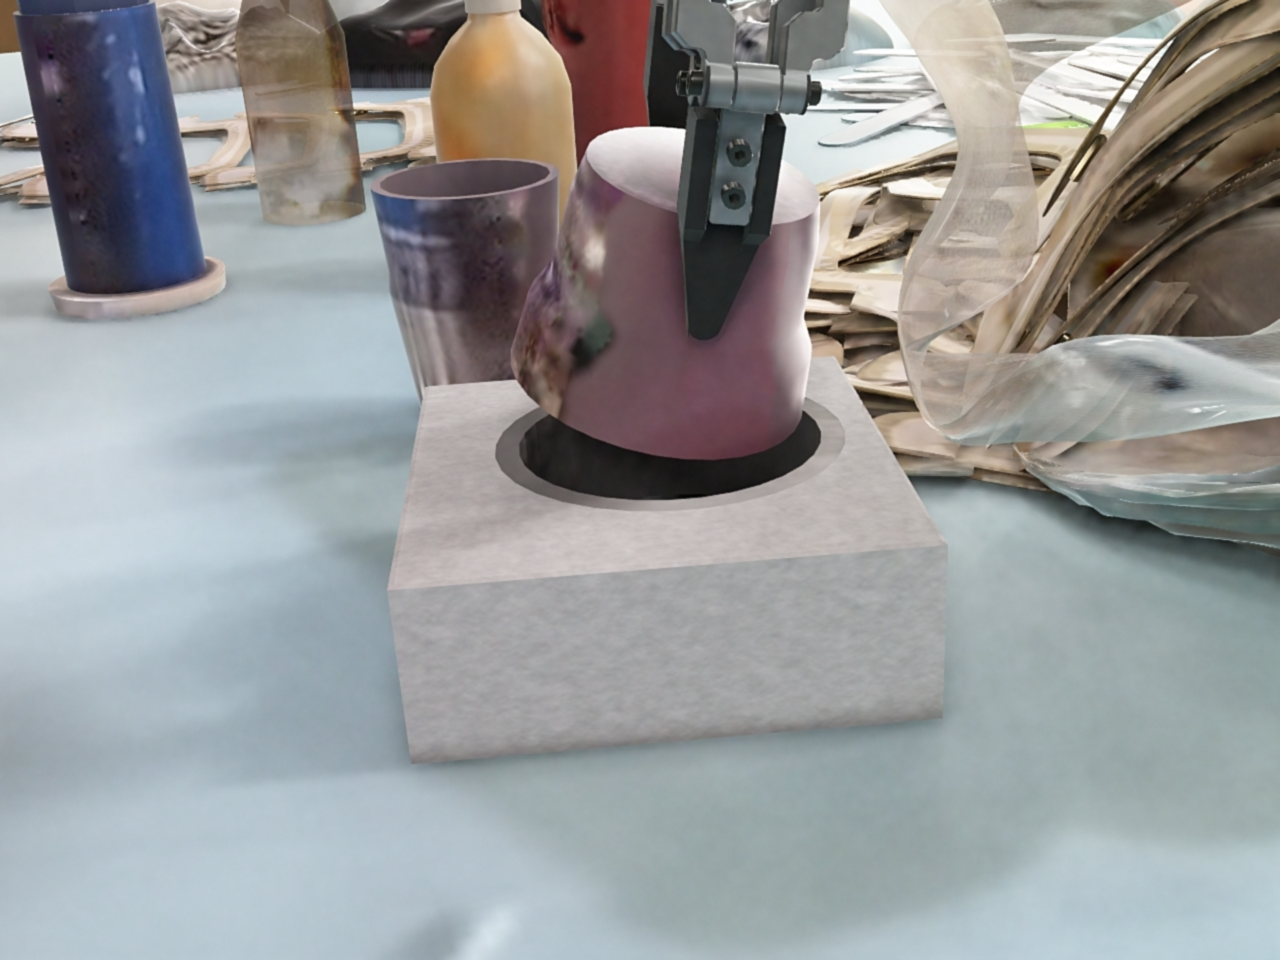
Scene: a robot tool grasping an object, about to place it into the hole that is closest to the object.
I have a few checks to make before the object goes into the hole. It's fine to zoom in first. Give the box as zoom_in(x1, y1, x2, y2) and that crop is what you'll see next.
zoom_in(290, 130, 950, 790)
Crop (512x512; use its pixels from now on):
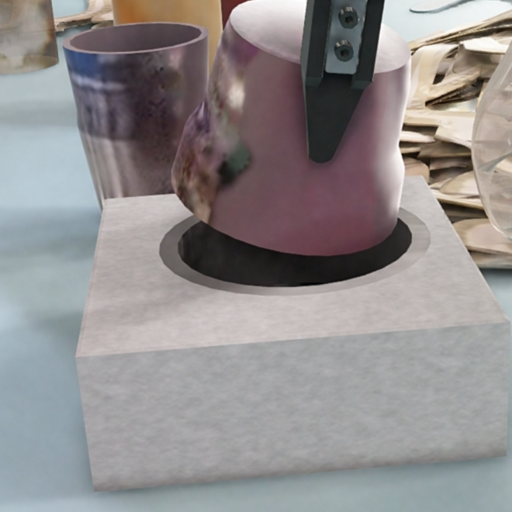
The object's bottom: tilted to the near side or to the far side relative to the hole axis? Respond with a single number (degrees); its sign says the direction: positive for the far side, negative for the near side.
9
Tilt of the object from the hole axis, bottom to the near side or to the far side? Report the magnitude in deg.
far side, 9°
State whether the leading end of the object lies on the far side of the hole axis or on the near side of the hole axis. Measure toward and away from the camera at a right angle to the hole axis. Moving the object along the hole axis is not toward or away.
far side
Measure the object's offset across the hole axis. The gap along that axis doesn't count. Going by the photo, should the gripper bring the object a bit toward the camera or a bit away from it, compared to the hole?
A bit toward the camera, 3 mm.
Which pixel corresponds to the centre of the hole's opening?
[294, 238]
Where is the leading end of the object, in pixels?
[285, 192]
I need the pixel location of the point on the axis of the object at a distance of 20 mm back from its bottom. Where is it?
[296, 142]
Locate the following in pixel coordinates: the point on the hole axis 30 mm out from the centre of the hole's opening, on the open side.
[290, 159]
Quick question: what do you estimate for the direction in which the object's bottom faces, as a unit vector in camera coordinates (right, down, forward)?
[-0.19, 0.83, 0.53]
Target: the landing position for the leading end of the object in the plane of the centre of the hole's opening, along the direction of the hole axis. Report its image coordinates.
[287, 236]
